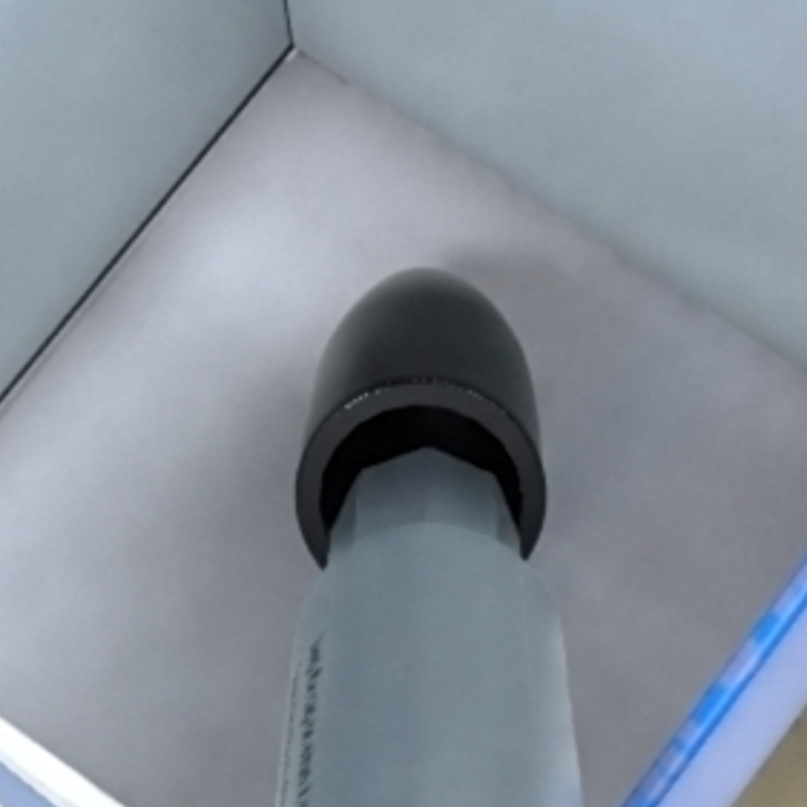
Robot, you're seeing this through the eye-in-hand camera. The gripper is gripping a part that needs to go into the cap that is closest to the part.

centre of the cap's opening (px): (420, 501)
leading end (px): (425, 536)
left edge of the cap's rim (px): (318, 498)
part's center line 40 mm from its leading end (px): (424, 723)
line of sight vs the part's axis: 20 degrees
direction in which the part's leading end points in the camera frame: [0.03, -0.37, 0.93]
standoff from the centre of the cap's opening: 2 mm
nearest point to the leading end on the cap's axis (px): (420, 507)

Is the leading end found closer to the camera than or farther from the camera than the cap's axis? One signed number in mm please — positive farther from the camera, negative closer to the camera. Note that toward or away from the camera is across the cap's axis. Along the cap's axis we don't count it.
3

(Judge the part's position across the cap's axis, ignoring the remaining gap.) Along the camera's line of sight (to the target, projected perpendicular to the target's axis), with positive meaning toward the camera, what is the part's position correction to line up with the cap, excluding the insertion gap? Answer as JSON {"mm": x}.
{"mm": 3}

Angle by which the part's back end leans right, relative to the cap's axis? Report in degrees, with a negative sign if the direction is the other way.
0
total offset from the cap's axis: 3 mm
